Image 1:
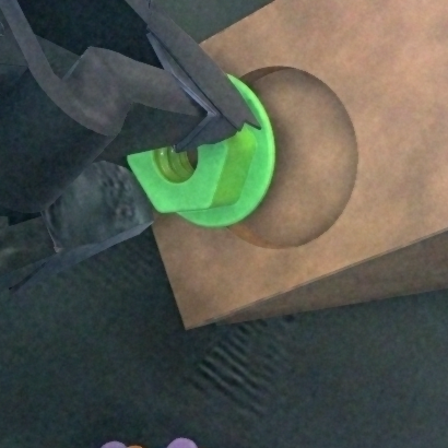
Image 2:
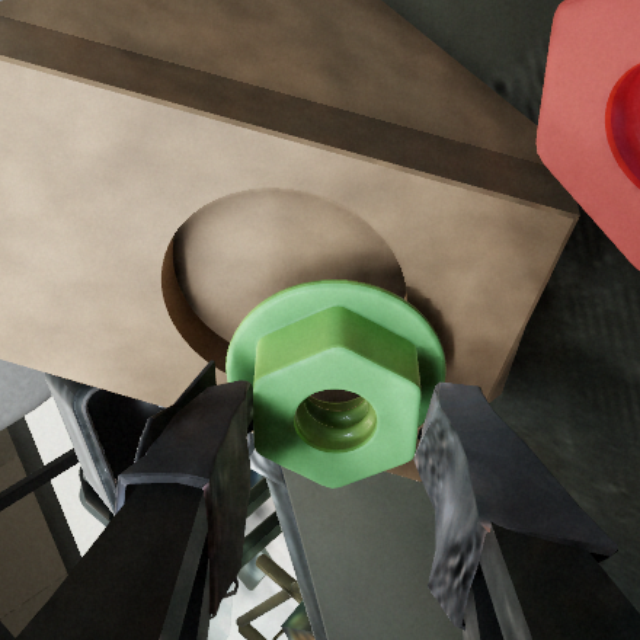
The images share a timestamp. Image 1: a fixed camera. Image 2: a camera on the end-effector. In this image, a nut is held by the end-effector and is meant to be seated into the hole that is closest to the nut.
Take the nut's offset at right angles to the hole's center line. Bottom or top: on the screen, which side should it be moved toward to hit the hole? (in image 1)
bottom
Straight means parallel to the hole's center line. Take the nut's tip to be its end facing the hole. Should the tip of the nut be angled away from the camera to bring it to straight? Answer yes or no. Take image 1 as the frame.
yes
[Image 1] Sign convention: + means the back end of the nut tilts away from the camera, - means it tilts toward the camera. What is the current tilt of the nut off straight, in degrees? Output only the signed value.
+4
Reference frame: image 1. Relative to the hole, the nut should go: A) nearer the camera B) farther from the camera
A
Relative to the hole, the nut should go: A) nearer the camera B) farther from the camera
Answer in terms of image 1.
A
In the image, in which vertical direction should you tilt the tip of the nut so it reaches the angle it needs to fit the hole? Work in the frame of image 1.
Down
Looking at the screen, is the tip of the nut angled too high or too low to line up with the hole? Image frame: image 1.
Too high
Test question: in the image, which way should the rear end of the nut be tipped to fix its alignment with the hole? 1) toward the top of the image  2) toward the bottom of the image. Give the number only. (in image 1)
1
